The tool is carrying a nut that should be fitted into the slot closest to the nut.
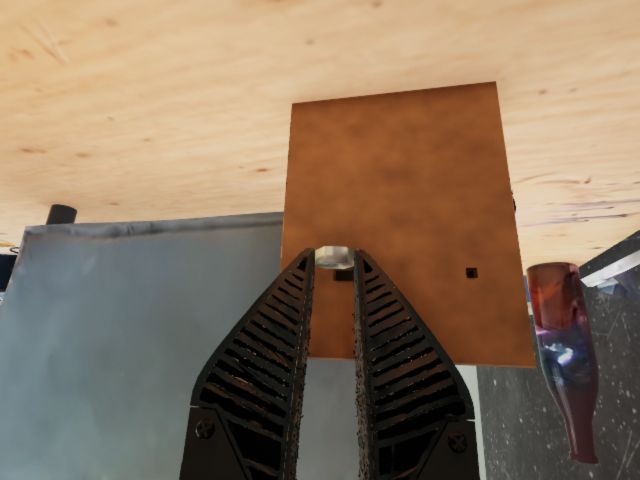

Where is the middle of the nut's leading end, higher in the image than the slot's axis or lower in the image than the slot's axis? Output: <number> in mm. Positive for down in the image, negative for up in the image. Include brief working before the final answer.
Leading end at [334, 261], slot at [349, 273]
Gap along the axis ≈ 34.9 mm
Pushed straight in, it lands at [347, 281]
Its miss has a component of 7.7 px down in the image
Scale that way ≈ 2.23 px/mm
Offset = 7.7 / 2.23 = 3.5 mm
So: 3.5
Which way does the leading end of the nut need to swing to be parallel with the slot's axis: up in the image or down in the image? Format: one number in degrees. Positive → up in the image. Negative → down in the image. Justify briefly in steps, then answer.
Leading end at [334, 261]
10 mm back along its center line: [334, 254]
If it were straight, that would be at [329, 254]
The difference has a component of 1.0 px down in the image
At about 2.99 px/mm, that's 1.0 / 2.99 = 0.3 mm
Its back end leans asin(0.3 / 10) = 2° that way, so its leading end points up in the image
So: -2
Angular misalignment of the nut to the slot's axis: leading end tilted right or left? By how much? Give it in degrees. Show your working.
Leading end at [334, 261]
10 mm back along its center line: [334, 254]
If it were straight, that would be at [329, 254]
The difference has a component of 5.7 px right
At about 3.07 px/mm, that's 5.7 / 3.07 = 1.9 mm
Its back end leans asin(1.9 / 10) = 11° that way, so its leading end points left
So: 11° left
